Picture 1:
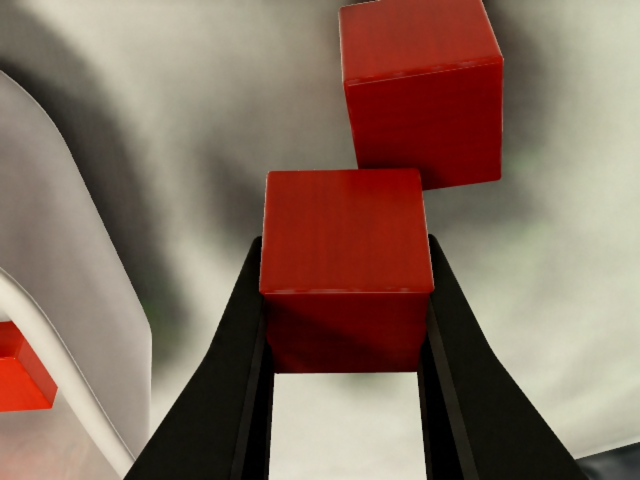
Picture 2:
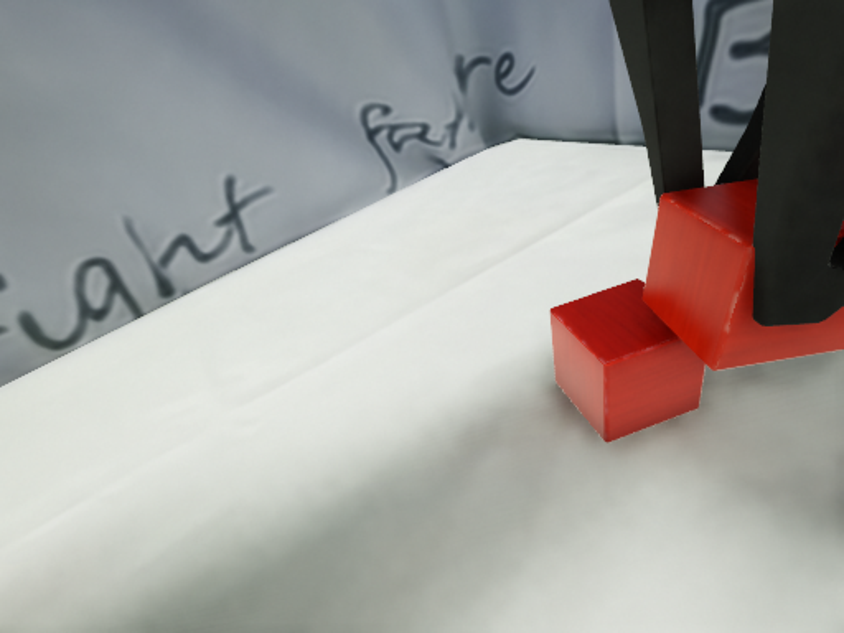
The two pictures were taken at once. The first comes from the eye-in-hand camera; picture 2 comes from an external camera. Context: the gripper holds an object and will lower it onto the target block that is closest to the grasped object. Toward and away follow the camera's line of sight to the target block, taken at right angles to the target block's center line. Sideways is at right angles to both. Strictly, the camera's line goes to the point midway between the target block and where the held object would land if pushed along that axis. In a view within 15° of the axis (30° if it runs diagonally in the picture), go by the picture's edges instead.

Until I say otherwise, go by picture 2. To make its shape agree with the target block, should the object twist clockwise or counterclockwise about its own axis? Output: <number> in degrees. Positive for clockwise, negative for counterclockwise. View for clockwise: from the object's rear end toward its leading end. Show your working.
Across its leading end, its midline runs from [671, 333] to [794, 313]
Matched to the target block, that would run from [678, 338] to [786, 308]
So it's rolled about 9° clockwise
Answer: -9
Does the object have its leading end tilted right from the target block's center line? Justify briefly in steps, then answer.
Leading end at [733, 323]
10 mm back along its center line: [744, 289]
If it were straight, that would be at [739, 289]
The difference has a component of 4.7 px right
At about 5.06 px/mm, that's 4.7 / 5.06 = 0.9 mm
Its rear end leans asin(0.9 / 10) = 5° that way, so its leading end points left
Answer: no
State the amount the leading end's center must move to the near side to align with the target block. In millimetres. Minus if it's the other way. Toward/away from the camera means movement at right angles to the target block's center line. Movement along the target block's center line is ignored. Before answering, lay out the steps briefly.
Picture 2: leading end at [733, 323], target block at [623, 315]
Picture 1: leading end at [342, 216], target block at [427, 135]
Let g be the gap along the axis, d the offset away from picture 2's camera, and s the offset to the right in picture 2
s ≈ 25.8 mm
In picture 2 it looks -1.4 mm out along the axis: 0.81 g + 0.58 d - 0.06 s = -1.4
In picture 1 it looks -21.8 mm across the axis (right is positive): 0.69 d - 0.73 s = -21.8
Solving: g = 3.3 mm, d = -4.3 mm
Answer: -4.3
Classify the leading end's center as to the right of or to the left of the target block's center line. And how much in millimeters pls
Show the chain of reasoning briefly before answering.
Leading end at [733, 323], target block at [623, 315]
Gap along the axis ≈ 3.3 mm
Pushed straight on, it lands at [731, 333]
Its miss has a component of 108.4 px right
Scale that way ≈ 4.2 px/mm
Offset = 108.4 / 4.2 = 25.8 mm
Answer: right, 25.8 mm
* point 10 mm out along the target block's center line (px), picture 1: [433, 166]
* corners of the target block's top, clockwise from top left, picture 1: [341, 82], [505, 56], [503, 182], [363, 202]
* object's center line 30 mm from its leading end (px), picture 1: [345, 332]
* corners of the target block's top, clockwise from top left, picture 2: [547, 307], [638, 276], [714, 325], [605, 364]
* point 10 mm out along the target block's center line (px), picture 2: [624, 286]
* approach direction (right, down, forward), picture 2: [0.22, 0.81, 0.54]
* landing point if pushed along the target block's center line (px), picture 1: [342, 206]
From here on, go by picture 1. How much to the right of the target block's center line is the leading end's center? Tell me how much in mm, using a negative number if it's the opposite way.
-20.0
